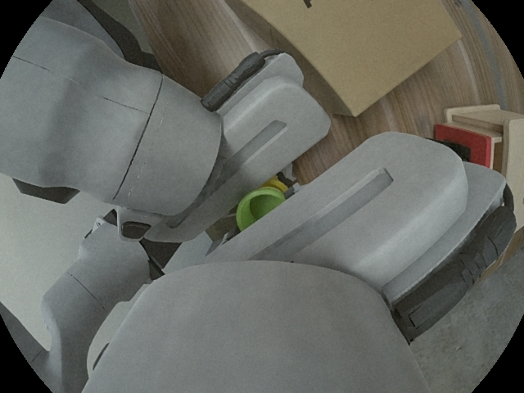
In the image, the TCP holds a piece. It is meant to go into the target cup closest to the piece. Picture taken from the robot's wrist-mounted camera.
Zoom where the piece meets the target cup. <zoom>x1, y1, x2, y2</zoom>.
<zoom>230, 150, 330, 250</zoom>
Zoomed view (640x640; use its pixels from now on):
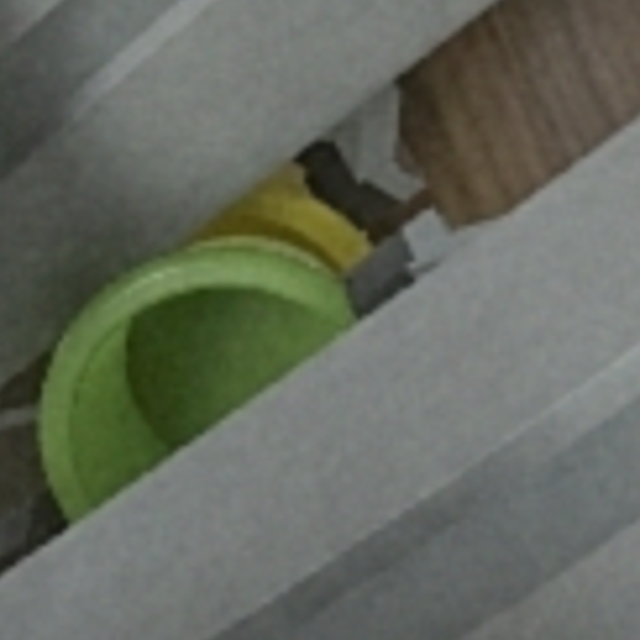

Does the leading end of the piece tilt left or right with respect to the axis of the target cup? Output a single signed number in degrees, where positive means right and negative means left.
-0.9

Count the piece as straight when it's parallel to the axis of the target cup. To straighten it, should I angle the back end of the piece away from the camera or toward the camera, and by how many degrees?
Away from the camera, 11.1 degrees

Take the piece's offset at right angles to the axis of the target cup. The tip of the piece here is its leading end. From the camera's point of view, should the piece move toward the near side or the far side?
Toward the far side.

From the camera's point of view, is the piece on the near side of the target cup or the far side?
The near side.

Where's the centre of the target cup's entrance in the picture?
(234, 341)

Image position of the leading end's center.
(243, 358)

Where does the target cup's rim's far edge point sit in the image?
(207, 452)

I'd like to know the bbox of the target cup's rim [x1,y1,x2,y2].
[103, 215, 369, 456]

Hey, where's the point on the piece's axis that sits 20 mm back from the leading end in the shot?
(236, 399)

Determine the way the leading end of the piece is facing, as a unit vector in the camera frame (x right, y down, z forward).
[0.08, -0.25, 0.97]

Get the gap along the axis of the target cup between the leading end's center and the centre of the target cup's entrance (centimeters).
0.95 cm

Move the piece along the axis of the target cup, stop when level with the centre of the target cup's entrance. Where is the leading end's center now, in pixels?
(250, 332)

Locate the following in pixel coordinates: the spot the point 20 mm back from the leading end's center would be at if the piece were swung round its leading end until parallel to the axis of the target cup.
(228, 422)

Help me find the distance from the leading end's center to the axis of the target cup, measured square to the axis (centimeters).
0.31 cm
